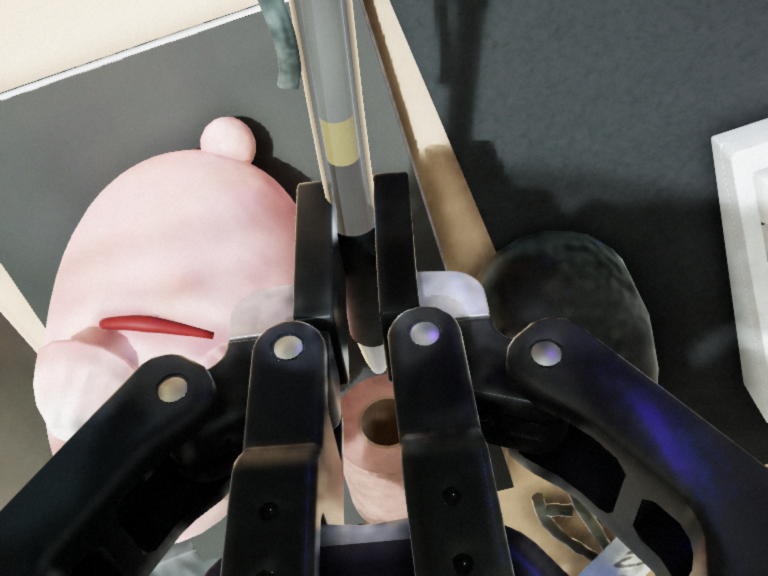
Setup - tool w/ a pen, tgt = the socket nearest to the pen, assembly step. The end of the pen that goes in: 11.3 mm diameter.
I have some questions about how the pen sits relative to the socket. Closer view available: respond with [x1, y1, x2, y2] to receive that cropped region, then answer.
[310, 280, 530, 500]
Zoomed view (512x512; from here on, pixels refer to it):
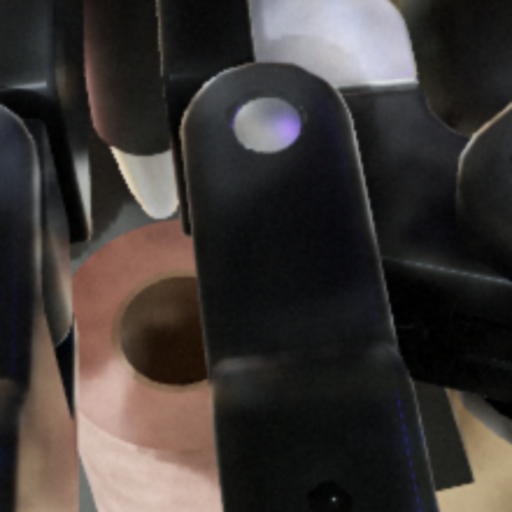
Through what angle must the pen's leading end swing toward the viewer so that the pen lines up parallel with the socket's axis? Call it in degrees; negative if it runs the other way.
0
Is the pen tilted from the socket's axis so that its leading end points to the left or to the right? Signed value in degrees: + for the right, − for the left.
-1
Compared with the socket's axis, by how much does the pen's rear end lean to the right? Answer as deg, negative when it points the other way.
1
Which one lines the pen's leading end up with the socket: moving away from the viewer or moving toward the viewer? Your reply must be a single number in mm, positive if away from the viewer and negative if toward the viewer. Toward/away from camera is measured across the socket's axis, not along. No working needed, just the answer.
1.6
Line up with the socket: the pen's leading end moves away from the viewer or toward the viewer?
Away
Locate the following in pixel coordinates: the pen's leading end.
[160, 205]
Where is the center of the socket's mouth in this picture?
[180, 329]
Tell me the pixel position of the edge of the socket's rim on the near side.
[190, 384]
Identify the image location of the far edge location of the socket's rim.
[170, 277]
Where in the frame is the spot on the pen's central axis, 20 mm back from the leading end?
[144, 98]
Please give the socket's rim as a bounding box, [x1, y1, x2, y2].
[118, 276, 241, 385]
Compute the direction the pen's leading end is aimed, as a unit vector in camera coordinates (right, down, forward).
[0.08, 0.63, 0.77]
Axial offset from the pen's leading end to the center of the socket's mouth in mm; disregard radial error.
30.8 mm
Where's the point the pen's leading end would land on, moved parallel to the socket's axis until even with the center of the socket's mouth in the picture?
[186, 339]
